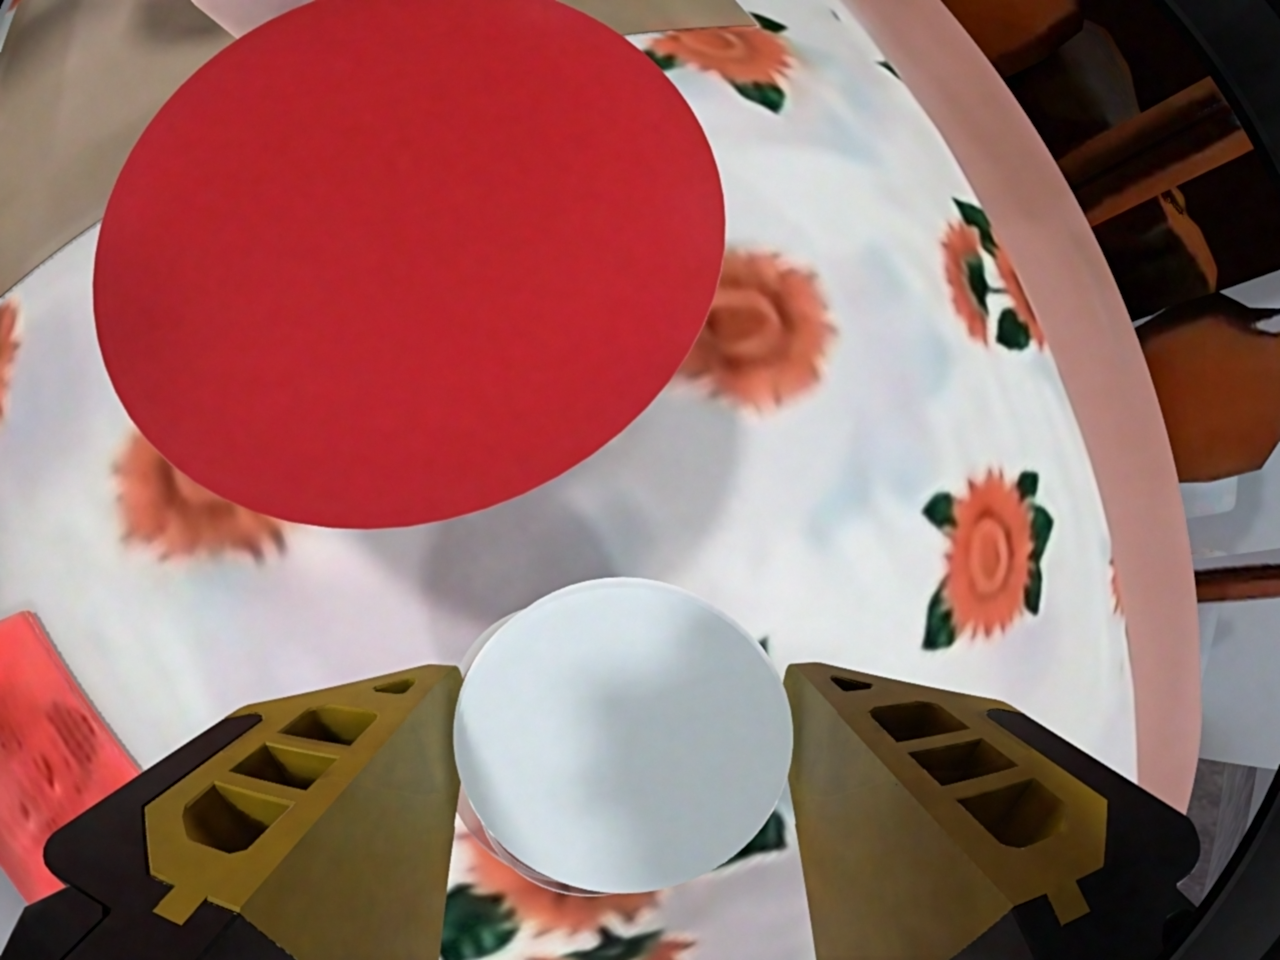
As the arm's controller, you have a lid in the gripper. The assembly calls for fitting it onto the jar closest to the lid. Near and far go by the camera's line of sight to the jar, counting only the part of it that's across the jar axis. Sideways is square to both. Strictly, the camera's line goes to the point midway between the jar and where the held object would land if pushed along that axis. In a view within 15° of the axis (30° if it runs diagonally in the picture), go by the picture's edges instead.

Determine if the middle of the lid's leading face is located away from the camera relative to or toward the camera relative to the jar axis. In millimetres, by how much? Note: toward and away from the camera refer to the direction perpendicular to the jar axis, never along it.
toward, 13.4 mm
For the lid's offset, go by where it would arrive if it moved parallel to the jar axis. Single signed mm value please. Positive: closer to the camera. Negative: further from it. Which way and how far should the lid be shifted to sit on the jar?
-13.4
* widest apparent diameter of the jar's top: 253 px
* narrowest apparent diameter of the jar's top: 217 px
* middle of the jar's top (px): (608, 795)
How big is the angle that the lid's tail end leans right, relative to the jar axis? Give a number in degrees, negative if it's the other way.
-12
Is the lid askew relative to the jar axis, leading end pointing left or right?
right
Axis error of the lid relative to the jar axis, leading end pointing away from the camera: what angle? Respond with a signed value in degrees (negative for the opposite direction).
9
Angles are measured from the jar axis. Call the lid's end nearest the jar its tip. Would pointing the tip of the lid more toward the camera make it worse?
No
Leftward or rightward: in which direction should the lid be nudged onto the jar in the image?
Leftward
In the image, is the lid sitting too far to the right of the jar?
Yes
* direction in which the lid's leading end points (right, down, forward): [-0.03, 0.14, 0.99]
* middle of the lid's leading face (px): (623, 733)
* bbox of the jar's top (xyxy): [477, 673, 728, 898]
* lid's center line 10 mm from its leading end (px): (623, 751)
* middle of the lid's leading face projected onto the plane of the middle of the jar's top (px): (612, 720)
